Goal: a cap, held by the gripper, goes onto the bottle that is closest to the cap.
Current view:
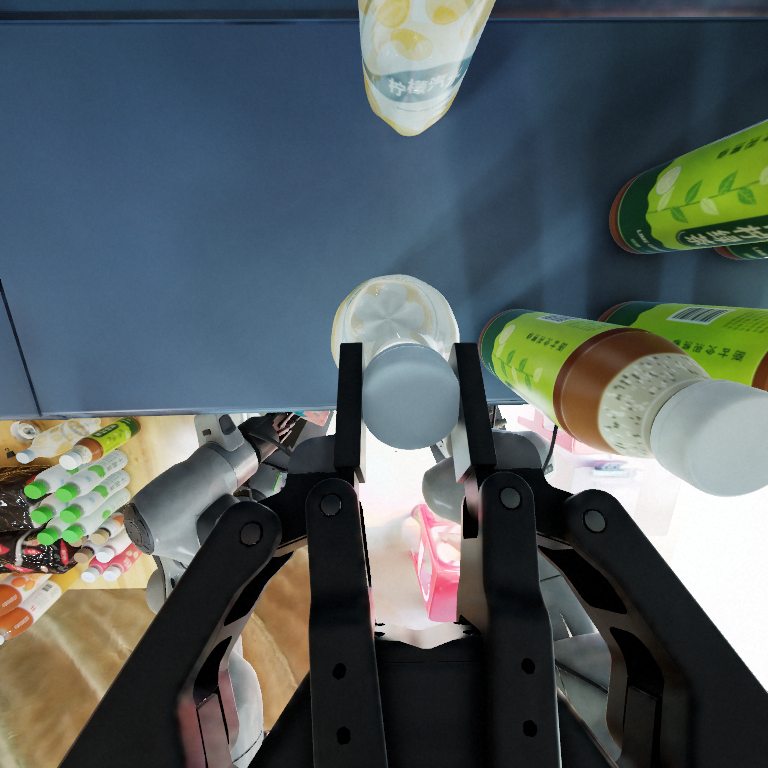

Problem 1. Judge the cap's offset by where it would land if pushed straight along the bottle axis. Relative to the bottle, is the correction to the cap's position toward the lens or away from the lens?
Toward the lens
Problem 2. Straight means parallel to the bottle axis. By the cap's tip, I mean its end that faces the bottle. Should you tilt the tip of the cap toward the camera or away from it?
away
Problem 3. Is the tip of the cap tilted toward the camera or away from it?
toward
